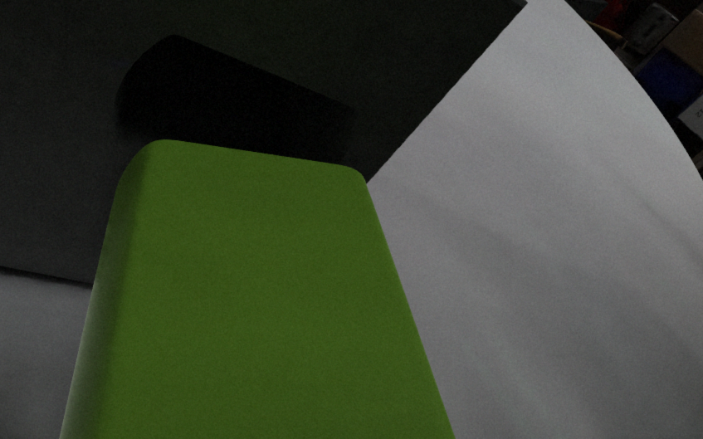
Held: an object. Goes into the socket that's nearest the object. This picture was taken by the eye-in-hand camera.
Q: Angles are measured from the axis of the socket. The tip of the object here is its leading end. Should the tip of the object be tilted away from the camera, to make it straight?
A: No
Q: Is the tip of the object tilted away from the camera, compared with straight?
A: Yes
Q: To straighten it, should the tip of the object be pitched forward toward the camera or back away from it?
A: The tip should be pitched forward toward the camera.
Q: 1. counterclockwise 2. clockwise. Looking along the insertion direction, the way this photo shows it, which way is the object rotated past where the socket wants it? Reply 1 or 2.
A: 1
